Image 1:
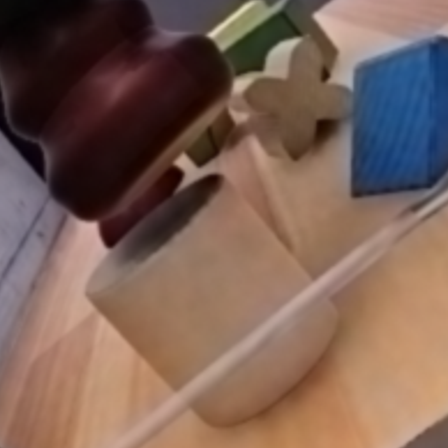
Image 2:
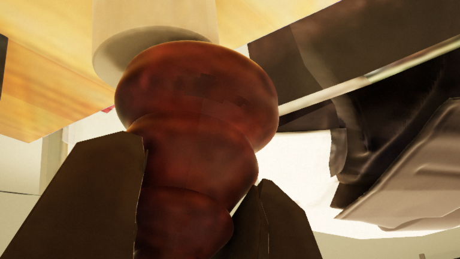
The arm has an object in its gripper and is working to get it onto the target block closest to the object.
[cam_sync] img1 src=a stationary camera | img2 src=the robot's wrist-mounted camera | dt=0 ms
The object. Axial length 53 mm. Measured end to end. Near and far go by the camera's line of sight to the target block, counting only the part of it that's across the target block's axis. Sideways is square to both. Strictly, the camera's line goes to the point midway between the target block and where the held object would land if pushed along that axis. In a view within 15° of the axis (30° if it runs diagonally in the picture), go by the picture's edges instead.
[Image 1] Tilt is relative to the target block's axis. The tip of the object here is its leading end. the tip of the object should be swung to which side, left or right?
left
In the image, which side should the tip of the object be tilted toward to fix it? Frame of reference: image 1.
Left
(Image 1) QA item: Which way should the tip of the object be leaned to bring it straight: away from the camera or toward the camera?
The tip should be leaned 13° away from the camera.
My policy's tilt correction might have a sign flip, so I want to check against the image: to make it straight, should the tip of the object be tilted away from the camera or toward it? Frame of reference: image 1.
The tip should be tilted away from the camera.
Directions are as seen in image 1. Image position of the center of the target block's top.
[150, 230]
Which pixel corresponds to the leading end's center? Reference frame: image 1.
[170, 156]
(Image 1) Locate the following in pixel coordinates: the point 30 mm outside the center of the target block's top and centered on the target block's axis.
[23, 82]
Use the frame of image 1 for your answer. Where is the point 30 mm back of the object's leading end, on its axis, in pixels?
[32, 20]
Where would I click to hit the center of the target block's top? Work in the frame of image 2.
[157, 66]
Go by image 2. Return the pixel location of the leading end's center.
[202, 82]
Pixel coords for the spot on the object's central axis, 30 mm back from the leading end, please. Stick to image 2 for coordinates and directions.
[177, 215]
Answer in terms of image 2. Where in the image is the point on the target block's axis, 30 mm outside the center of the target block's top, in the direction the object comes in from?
[163, 194]
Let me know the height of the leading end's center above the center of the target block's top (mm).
7.3 mm
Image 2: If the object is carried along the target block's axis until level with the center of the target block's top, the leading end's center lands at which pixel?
[199, 53]
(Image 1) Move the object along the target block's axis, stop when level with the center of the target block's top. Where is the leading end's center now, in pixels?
[201, 193]
